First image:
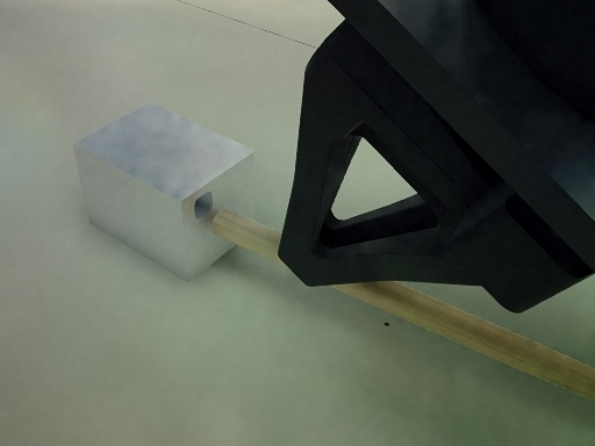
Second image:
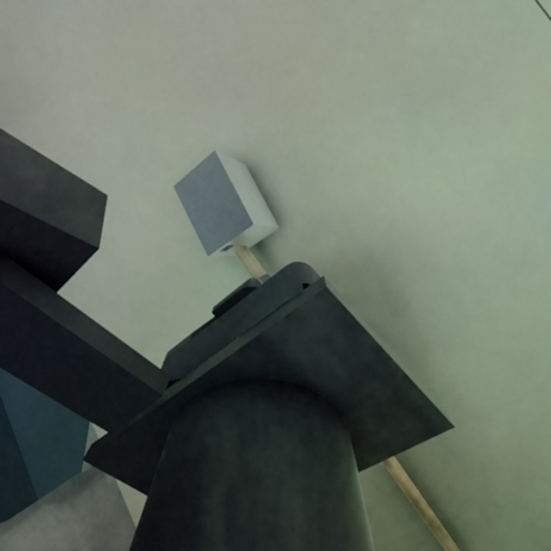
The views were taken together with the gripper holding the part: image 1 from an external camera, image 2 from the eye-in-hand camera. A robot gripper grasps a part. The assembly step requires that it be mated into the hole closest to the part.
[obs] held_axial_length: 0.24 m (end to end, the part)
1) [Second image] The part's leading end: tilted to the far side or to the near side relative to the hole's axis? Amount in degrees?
Far side, 1 deg

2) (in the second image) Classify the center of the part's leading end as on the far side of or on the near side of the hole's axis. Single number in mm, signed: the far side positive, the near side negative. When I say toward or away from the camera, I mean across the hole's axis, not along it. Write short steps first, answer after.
The second image: leading end at [239, 248], hole at [226, 248]
The first image: leading end at [218, 220], hole at [203, 205]
Let g be the gap along the axis, d the offset away from the second image's camera, and s the offset to the right in the second image
s ≈ 7.0 mm
In the second image it looks 3.6 mm out along the axis: 0.96 g + 0.27 d - 0.01 s = 3.6
In the first image it looks 2.2 mm across the axis (down is positive): 0.94 d - 0.35 s = 2.2
Solving: g = 2.4 mm, d = 4.9 mm
Answer: 4.9

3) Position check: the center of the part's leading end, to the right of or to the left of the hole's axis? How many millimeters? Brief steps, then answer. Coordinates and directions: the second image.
Leading end at [239, 248], hole at [226, 248]
Gap along the axis ≈ 2.4 mm
Pushed straight in, it lands at [238, 245]
Its miss has a component of 11.6 px right
Scale that way ≈ 1.66 px/mm
Offset = 11.6 / 1.66 = 7.0 mm
Answer: Right, 7.0 mm
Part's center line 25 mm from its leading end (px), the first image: [285, 250]
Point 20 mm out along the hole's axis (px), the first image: [253, 231]
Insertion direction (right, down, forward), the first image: [-0.81, -0.40, 0.43]
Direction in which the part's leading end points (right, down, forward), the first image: [-0.87, -0.37, 0.32]
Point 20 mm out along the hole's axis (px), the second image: [241, 277]
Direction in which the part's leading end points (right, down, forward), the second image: [-0.57, -0.81, 0.15]
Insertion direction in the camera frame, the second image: [-0.46, -0.88, 0.13]
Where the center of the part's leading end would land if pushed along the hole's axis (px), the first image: [212, 217]

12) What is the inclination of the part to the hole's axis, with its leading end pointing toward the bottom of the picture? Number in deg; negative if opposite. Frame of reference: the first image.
4
